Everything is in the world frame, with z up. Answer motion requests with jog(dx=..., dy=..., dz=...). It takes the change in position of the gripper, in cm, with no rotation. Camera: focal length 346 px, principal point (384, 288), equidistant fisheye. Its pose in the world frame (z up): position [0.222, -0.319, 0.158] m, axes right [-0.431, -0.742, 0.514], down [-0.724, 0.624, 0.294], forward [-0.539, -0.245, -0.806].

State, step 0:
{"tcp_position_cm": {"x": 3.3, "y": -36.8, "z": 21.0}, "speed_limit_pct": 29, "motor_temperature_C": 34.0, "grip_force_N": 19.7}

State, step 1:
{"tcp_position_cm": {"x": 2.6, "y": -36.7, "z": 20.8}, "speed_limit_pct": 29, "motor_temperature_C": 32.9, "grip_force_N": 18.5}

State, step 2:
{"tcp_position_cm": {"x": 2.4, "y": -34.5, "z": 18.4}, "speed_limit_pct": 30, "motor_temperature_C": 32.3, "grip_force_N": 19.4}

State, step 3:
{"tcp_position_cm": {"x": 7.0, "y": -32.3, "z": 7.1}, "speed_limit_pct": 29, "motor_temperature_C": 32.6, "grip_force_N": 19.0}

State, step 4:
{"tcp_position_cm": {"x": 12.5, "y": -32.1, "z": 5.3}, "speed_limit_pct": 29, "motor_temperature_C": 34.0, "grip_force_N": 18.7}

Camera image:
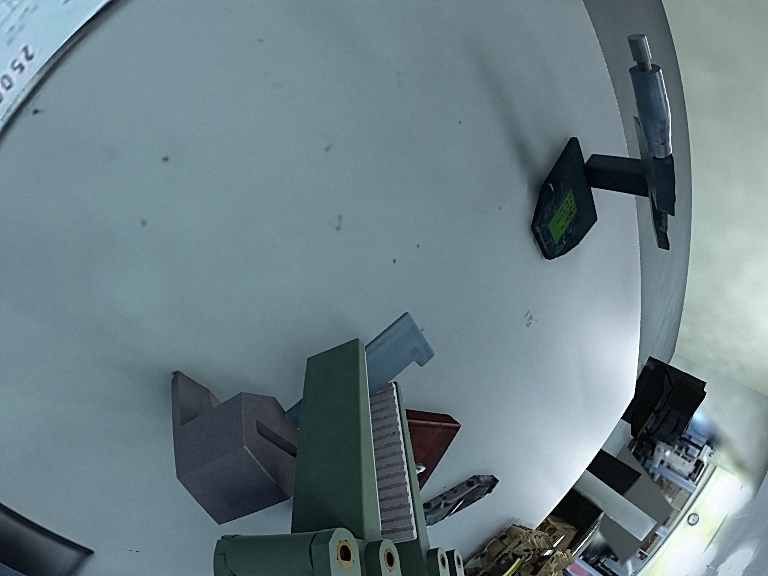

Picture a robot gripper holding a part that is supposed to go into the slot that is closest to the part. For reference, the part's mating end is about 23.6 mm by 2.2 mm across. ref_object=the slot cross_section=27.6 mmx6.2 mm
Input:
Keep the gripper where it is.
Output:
jog(dx=0.0, dy=0.0, dz=0.0)
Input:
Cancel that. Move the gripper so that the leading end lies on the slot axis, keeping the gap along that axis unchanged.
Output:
jog(dx=1.3, dy=0.4, dz=1.3)
